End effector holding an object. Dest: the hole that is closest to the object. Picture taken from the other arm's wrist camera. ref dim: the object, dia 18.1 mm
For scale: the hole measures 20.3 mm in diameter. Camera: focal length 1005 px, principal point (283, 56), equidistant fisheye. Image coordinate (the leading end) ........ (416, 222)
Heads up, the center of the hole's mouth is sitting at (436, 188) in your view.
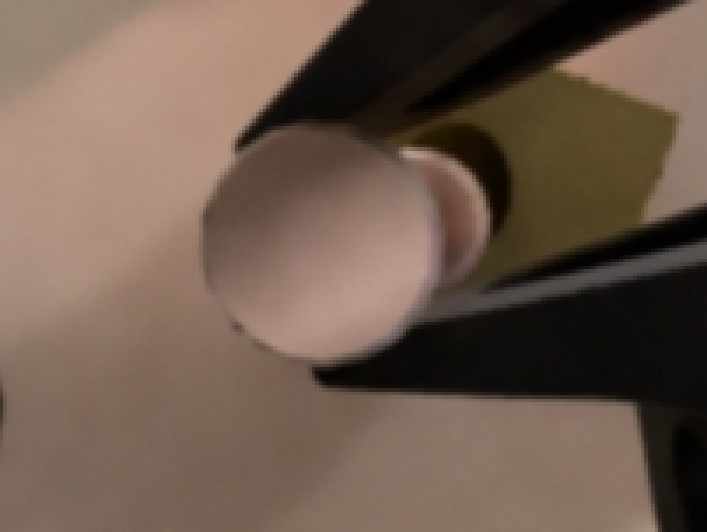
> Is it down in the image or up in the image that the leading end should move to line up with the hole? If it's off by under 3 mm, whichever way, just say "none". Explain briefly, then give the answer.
Leading end at (416, 222), hole at (436, 188)
Gap along the axis ≈ 11.6 mm
Pushed straight in, it lands at (428, 218)
Its miss has a component of 30.5 px down in the image
Scale that way ≈ 7.38 px/mm
Offset = 30.5 / 7.38 = 4.1 mm
So: Up
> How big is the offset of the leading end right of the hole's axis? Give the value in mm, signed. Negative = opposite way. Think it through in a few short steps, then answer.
Leading end at (416, 222), hole at (436, 188)
Gap along the axis ≈ 11.6 mm
Pushed straight in, it lands at (428, 218)
Its miss has a component of 8.4 px left
Scale that way ≈ 7.32 px/mm
Offset = 8.4 / 7.32 = 1.1 mm
So: -1.1
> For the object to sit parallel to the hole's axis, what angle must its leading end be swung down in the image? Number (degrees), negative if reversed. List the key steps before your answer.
Leading end at (416, 222)
50 mm back along its center line: (323, 243)
If it were straight, that would be at (326, 252)
The difference has a component of 9.0 px up in the image
At about 13.15 px/mm, that's 9.0 / 13.15 = 0.7 mm
Its back end leans asin(0.7 / 50) = 1° that way, so its leading end points down in the image
So: -1
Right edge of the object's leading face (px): (490, 222)
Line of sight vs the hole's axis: 7 degrees
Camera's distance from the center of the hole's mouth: 13.7 cm
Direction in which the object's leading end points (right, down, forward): [0.27, 0.13, 0.95]
